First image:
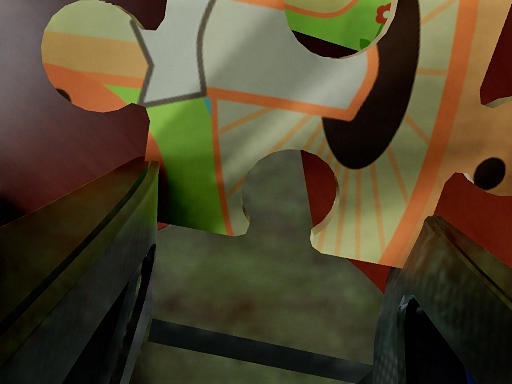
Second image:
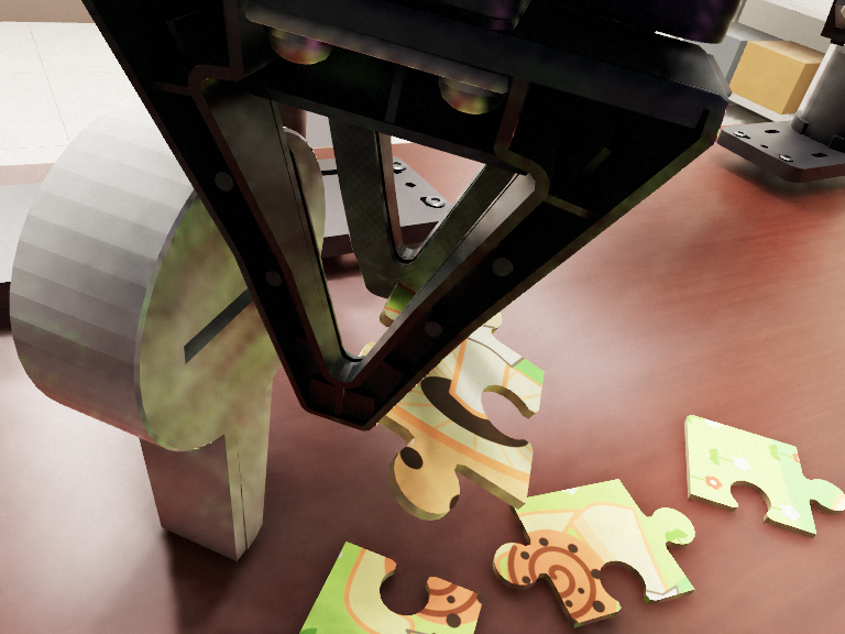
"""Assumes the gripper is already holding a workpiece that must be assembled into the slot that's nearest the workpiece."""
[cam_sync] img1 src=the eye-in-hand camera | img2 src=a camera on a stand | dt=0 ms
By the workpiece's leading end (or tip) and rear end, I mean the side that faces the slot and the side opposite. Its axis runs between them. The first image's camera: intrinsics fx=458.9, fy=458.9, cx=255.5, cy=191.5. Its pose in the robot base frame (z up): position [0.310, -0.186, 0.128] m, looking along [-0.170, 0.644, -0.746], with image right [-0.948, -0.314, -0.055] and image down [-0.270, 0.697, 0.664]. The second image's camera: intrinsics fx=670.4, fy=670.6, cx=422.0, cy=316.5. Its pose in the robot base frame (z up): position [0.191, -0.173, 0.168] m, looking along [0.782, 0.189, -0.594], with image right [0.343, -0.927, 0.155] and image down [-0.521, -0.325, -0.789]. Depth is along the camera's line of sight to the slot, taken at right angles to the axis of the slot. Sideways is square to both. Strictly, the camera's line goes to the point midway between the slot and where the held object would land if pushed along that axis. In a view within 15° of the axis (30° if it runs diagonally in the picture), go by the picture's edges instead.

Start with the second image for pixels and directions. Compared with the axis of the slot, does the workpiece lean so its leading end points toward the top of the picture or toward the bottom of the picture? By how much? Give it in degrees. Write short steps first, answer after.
Leading end at (373, 329)
30 mm back along its center line: (491, 406)
If it were straight, that would be at (512, 379)
The difference has a component of 33.2 px toward the bottom of the picture
At about 4.91 px/mm, that's 33.2 / 4.91 = 6.8 mm
Its rear end leans asin(6.8 / 30) = 13° that way, so its leading end points toward the top of the picture
Final answer: 13° up
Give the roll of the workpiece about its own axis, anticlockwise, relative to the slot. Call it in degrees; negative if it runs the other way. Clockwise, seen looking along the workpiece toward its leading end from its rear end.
-3
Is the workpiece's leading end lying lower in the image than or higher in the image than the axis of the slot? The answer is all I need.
Higher
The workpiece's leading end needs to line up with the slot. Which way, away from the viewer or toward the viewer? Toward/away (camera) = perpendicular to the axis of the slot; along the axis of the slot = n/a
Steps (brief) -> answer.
The second image: leading end at (373, 329), slot at (250, 294)
The first image: leading end at (277, 241), slot at (269, 354)
Let g be the gap along the axis, d the offset away from the second image's camera, and s the offset downward in the second image
s ≈ -1.7 mm
In the second image it looks 25.4 mm out along the axis: 0.91 g + 0.42 d = 25.4
In the first image it looks -8.4 mm across the axis (right is positive): -0.98 d + 0.18 s = -8.4
Solving: g = 24.1 mm, d = 8.3 mm
Final answer: Toward
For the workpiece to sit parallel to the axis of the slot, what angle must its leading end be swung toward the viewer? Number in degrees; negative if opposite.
-19
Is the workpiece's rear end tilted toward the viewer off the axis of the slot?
No
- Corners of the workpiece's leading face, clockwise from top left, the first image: (140, 211), (406, 262), (412, 270), (136, 218)
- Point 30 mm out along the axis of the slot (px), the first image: (343, 249)
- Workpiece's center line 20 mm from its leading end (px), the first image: (311, 106)
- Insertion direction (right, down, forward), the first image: [-0.31, 0.70, 0.64]
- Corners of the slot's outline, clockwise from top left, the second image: (183, 346), (302, 238), (301, 254), (185, 364)
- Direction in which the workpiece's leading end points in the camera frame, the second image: [-0.83, -0.55, -0.13]
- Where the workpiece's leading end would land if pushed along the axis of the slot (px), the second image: (269, 292)
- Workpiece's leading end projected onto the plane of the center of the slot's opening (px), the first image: (231, 325)
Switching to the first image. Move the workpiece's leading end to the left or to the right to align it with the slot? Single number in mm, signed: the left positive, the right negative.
-8.4
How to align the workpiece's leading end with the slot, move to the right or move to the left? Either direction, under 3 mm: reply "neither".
Right
